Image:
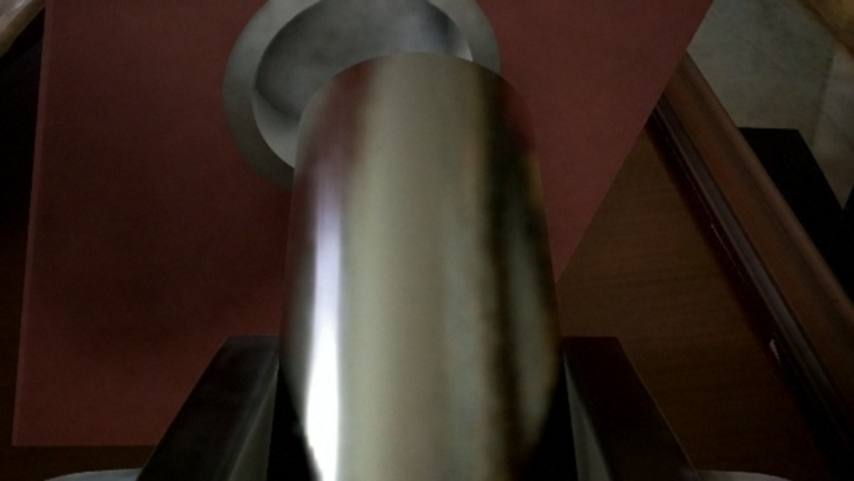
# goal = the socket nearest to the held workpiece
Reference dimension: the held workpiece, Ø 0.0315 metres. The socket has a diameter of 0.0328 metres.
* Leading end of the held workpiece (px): (416, 144)
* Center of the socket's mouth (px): (365, 93)
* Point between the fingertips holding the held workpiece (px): (424, 409)
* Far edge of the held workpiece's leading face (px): (445, 216)
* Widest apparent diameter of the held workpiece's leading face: 236 px
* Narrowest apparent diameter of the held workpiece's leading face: 166 px
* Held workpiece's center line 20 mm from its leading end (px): (418, 264)
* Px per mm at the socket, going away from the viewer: 5.7
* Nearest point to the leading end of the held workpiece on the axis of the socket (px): (388, 155)
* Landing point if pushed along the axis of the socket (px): (391, 82)
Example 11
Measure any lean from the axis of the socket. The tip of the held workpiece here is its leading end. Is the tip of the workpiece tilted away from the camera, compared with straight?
No
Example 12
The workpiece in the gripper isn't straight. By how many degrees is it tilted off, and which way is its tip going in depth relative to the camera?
5.4°, tip toward the camera
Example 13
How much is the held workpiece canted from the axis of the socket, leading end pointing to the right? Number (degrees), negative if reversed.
+14.7
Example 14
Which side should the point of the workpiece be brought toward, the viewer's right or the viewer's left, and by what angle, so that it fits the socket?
The viewer's left, 14.7°
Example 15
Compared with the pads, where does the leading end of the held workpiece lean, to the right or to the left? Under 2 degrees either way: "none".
none
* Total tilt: 15.7 degrees
